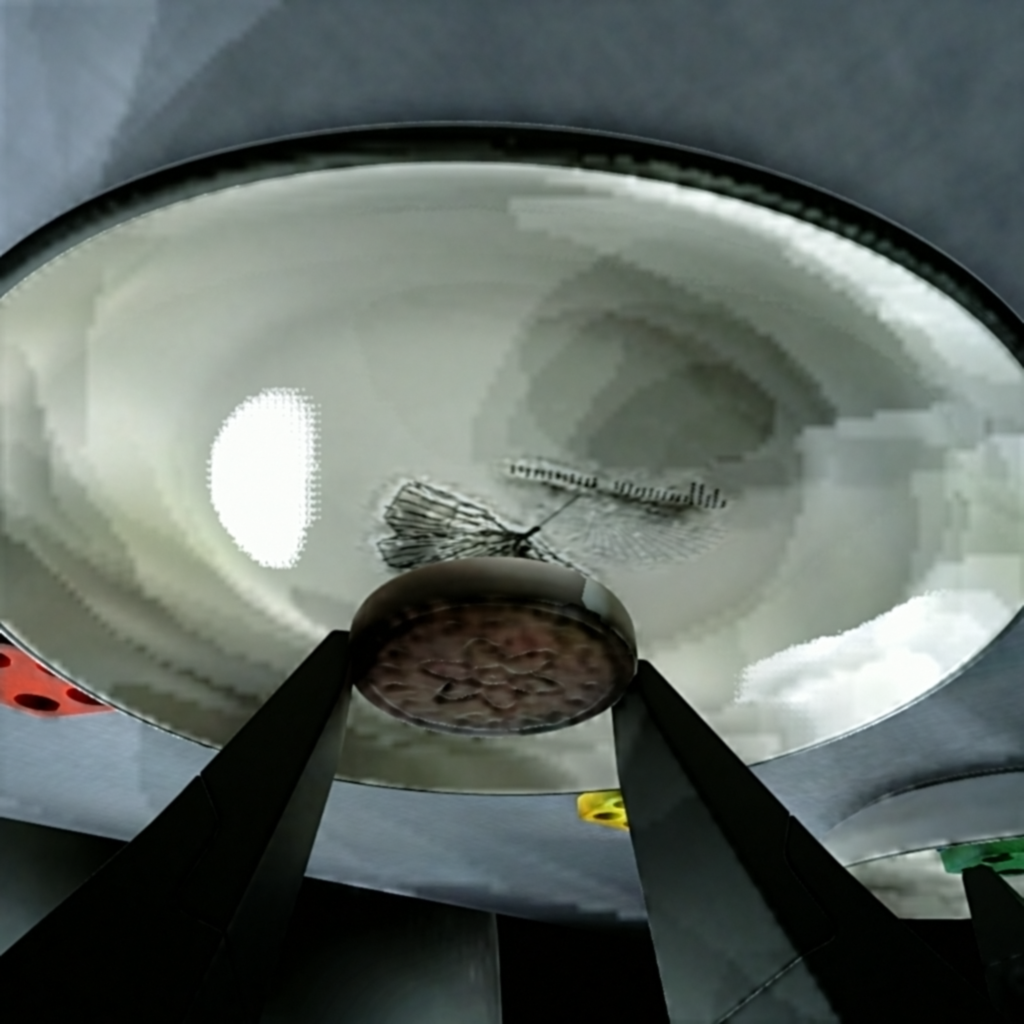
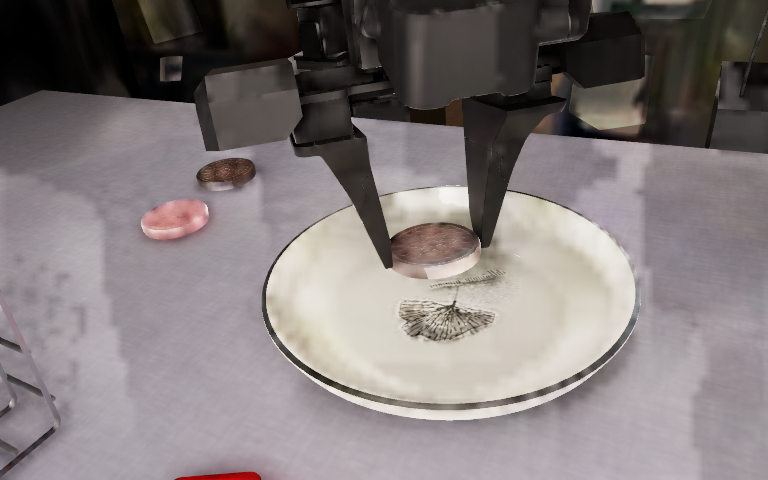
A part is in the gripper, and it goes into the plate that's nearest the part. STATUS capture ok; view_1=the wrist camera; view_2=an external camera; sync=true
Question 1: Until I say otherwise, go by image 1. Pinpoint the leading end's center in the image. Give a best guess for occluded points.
[492, 637]
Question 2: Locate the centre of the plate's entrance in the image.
[496, 648]
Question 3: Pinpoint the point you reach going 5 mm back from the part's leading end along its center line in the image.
[492, 663]
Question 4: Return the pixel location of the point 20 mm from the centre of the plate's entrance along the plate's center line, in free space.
[494, 759]
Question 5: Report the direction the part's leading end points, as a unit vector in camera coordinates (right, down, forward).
[0.00, -0.73, 0.68]
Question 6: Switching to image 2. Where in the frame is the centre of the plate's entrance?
[443, 269]
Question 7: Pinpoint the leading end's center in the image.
[433, 255]
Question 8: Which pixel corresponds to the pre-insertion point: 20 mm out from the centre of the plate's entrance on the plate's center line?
[441, 235]
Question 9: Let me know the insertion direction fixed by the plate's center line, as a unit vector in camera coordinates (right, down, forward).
[0.09, 0.84, 0.53]
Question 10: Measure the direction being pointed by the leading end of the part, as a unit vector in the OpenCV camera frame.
[0.11, 0.88, 0.47]
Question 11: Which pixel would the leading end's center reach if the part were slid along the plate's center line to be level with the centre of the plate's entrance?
[433, 260]
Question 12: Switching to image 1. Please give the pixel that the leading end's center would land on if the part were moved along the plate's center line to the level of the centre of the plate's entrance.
[493, 622]
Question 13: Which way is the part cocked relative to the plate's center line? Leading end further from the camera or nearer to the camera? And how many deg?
Further, 4°
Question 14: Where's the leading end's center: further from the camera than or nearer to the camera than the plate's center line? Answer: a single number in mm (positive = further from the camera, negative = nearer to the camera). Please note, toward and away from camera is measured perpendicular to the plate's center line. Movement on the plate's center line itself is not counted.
-9.5
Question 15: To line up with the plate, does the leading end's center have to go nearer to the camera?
No
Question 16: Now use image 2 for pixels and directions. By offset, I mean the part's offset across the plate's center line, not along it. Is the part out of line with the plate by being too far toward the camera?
No
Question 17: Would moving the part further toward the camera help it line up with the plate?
Yes
